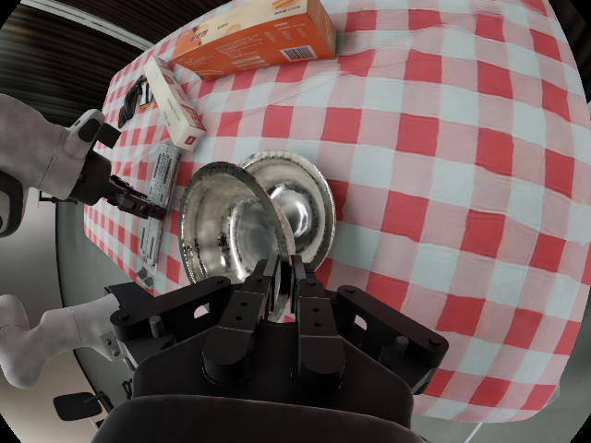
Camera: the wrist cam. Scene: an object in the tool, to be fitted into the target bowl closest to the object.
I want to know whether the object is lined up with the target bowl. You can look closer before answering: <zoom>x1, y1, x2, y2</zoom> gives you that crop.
<zoom>170, 80, 460, 370</zoom>
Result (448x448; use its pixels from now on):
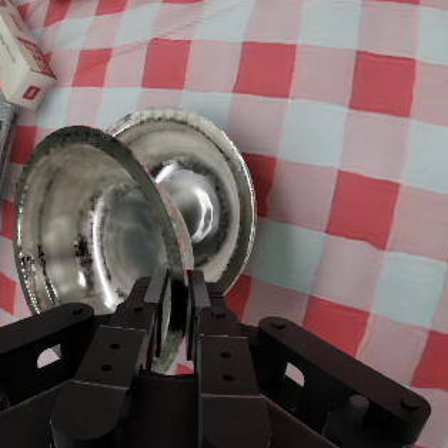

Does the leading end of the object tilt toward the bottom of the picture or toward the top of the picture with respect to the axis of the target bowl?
up

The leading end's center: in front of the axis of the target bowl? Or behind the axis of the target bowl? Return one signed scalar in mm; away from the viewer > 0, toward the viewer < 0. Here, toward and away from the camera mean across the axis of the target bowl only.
-3.3

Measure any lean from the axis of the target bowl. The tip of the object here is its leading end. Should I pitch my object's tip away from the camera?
Yes.

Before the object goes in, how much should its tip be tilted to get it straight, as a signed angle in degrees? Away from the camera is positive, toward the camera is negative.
+10°

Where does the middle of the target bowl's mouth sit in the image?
x=149, y=213

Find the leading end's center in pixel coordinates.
x=137, y=249

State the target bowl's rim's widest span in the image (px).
193 px

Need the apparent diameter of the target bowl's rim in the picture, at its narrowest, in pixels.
162 px

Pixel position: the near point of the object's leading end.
x=188, y=249

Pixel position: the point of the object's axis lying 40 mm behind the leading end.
x=81, y=265

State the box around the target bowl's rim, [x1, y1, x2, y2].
[79, 116, 241, 309]

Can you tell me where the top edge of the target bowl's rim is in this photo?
x=144, y=118

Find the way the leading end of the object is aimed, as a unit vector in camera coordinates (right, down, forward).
[0.58, -0.13, 0.80]

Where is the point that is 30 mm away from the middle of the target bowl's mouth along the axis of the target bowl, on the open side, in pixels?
x=118, y=213

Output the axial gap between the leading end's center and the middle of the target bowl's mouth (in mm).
19.0 mm

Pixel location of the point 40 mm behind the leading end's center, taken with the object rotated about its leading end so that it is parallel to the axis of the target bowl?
x=89, y=255

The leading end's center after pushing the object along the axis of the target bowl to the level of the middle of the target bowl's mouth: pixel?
x=156, y=247
